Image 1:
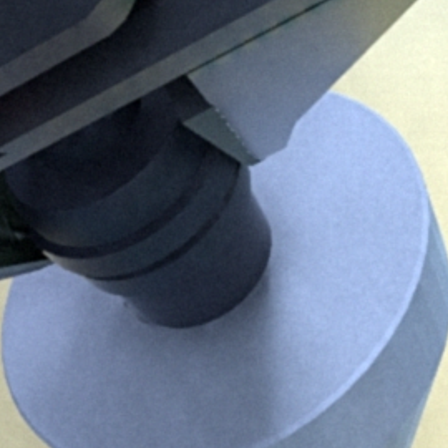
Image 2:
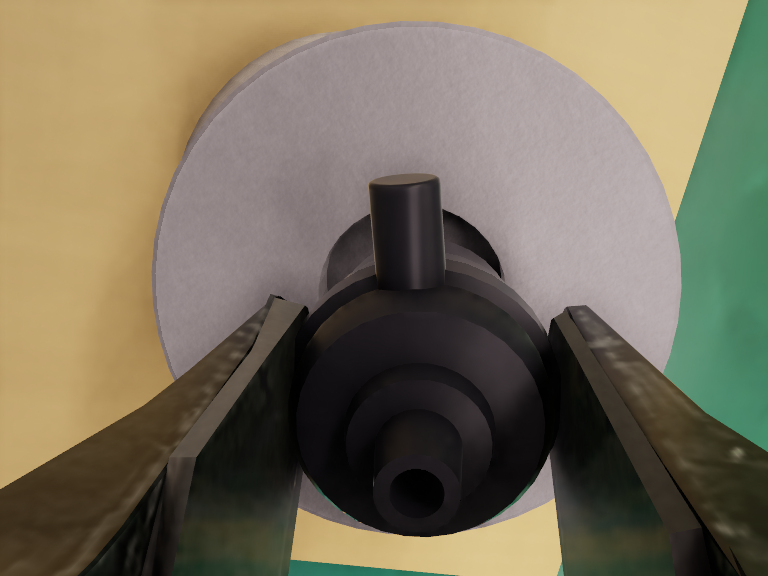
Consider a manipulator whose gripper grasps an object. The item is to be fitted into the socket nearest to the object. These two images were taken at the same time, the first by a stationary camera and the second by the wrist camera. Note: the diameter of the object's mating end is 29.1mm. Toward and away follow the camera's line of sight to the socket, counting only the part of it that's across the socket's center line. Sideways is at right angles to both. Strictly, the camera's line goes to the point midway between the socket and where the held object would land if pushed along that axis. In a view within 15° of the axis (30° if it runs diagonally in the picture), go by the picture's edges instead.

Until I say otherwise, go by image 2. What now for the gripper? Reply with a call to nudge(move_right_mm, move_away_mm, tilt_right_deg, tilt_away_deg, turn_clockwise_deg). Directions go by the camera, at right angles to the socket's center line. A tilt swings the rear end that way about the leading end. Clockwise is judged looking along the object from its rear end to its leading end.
nudge(-2.2, -3.6, 0, -4, 0)

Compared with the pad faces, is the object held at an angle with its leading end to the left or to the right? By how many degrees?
0°
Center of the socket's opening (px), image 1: (190, 257)
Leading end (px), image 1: (195, 257)
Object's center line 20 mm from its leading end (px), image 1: (142, 190)
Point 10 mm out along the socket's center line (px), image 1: (165, 224)
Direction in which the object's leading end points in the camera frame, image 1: [0.43, 0.43, 0.79]
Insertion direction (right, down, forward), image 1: [0.44, 0.49, 0.76]
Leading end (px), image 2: (424, 326)
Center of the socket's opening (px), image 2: (411, 297)
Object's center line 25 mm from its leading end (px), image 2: (421, 391)
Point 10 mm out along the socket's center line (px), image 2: (410, 314)
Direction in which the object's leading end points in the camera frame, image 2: [0.06, -0.30, 0.95]
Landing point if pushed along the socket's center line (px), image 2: (424, 320)
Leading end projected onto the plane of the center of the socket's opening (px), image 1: (203, 267)

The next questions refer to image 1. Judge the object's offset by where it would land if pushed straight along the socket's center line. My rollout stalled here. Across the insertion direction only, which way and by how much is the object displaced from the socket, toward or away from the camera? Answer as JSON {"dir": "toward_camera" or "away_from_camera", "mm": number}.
{"dir": "toward_camera", "mm": 4.2}

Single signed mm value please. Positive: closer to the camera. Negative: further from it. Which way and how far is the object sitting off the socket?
4.2
